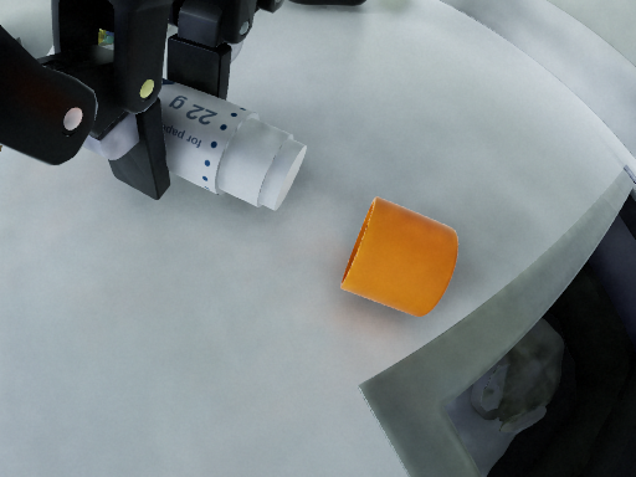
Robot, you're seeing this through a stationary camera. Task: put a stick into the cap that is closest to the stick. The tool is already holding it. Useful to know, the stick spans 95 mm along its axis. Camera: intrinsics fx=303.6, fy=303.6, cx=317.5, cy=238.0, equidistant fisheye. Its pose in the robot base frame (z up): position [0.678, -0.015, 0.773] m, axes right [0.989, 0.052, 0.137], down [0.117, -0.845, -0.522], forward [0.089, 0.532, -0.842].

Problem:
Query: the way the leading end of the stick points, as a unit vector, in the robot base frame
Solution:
[0.95, -0.29, -0.14]
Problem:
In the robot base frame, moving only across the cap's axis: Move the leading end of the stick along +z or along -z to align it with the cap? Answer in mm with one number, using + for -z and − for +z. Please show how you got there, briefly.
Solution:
Move down in the image ≈ 10.2 mm, along [-0.23, -0.75, -0.62]
Move farther from the camera ≈ -3.1 mm, along [0.18, 0.59, -0.79]
z: 10.2 × -0.62 + -3.1 × -0.79 = -3.9 mm
Final answer: +3.9
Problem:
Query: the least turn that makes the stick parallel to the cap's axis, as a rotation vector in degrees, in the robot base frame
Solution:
[-2, -8, 0]
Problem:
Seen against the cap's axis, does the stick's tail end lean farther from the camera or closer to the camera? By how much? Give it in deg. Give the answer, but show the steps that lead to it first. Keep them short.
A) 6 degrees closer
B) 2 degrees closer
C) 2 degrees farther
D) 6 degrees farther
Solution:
If it were straight, the stick would be seen about 103° from end-on
It's seen about 97° from end-on
Its tail end leans 103 - 97 = 6° closer to the camera, so its leading end points farther from the camera
Final answer: A
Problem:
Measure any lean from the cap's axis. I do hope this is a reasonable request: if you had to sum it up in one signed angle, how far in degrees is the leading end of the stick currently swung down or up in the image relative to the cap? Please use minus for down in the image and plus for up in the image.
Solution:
-5°
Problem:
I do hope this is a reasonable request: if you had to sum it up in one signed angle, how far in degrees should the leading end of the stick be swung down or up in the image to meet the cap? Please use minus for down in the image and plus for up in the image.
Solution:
+5°
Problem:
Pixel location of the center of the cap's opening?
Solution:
x=358, y=242
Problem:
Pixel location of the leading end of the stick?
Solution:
x=290, y=178
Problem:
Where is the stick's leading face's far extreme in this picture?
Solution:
x=293, y=180
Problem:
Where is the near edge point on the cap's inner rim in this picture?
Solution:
x=359, y=245
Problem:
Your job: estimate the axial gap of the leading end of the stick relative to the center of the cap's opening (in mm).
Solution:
24.9
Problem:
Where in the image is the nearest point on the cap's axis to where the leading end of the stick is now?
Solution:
x=276, y=210
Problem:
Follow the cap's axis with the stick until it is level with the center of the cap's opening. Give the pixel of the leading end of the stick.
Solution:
x=370, y=208
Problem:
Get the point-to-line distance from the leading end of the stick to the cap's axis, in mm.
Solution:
10.7
